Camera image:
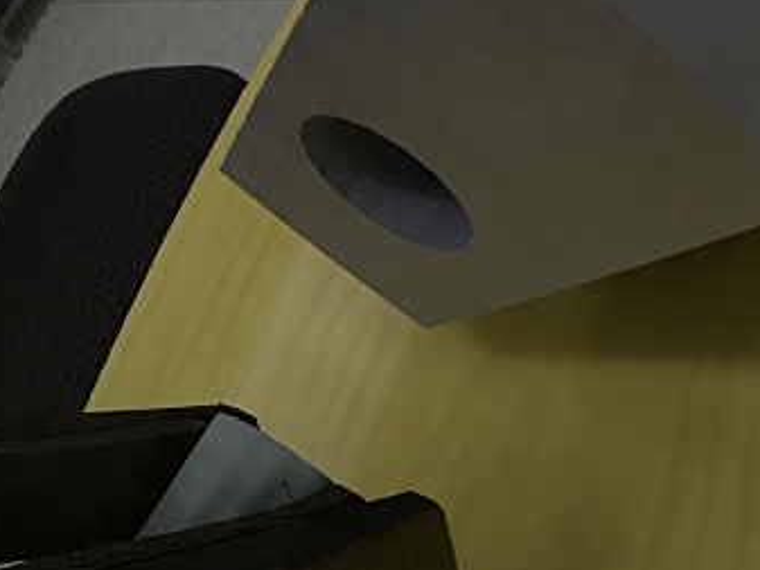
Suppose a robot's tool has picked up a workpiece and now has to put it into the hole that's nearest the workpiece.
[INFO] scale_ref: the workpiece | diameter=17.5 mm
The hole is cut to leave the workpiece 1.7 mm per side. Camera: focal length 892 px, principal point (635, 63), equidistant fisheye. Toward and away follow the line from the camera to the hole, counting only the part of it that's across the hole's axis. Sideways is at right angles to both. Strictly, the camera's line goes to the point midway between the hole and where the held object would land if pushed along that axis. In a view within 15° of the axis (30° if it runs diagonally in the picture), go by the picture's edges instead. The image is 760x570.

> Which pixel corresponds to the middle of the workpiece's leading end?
(307, 478)
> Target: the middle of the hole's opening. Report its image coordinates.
(384, 187)
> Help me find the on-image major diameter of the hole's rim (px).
207
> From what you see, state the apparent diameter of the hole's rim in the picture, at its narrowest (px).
76
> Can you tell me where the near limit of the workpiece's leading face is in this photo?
(322, 468)
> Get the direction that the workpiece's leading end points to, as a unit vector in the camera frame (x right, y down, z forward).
[0.43, -0.60, 0.68]
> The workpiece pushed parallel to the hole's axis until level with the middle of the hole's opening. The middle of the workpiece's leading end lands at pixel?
(478, 206)
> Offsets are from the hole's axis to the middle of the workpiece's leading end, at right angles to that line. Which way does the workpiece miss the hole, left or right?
right
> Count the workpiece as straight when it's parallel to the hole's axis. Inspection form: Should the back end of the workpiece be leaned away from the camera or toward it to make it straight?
The back end should be leaned 5° away from the camera.
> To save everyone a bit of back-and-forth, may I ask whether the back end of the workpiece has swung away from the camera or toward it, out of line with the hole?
Toward
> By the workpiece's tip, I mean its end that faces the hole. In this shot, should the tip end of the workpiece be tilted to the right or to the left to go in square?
It should be tilted to the left.
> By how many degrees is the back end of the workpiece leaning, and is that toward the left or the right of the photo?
4°, toward the left.
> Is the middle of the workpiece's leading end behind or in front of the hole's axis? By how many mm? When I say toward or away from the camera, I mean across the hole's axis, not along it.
9 mm in front
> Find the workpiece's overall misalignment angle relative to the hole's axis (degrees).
6
